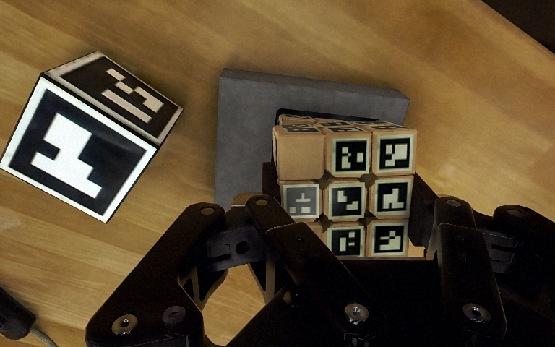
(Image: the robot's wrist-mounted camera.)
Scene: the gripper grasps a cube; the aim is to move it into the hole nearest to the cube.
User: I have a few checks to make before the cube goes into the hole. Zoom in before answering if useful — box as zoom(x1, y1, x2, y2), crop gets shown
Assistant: zoom(250, 40, 470, 260)
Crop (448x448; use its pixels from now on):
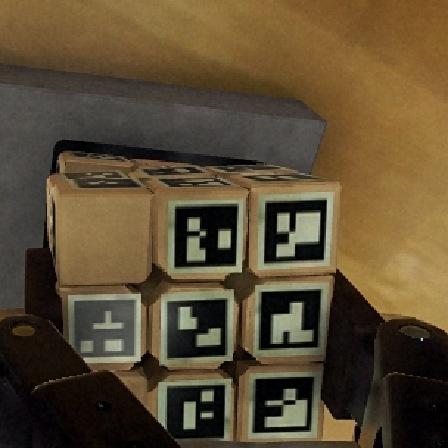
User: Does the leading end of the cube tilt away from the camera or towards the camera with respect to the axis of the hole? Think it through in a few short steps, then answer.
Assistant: Leading end at [149, 262]
50 mm back along its center line: [185, 318]
If it were straight, that would be at [183, 370]
The difference has a component of 45.1 px towards the camera
At about 3.81 px/mm, that's 45.1 / 3.81 = 11.8 mm
Its rear end leans asin(11.8 / 50) = 14° that way, so its leading end points away from the camera
=> away
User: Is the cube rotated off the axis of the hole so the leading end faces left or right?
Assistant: left
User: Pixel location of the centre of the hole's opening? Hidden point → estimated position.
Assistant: [145, 248]
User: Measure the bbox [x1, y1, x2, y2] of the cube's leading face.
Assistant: [38, 149, 269, 365]
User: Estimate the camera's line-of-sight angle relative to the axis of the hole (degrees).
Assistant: 28 degrees
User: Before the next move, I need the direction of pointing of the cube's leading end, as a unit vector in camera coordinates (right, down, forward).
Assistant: [-0.02, -0.25, 0.97]
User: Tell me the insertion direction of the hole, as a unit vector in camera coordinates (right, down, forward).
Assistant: [-0.03, -0.48, 0.88]
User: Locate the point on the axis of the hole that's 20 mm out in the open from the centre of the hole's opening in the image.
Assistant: [156, 282]
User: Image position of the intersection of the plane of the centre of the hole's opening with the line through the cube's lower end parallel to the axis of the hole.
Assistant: [145, 246]
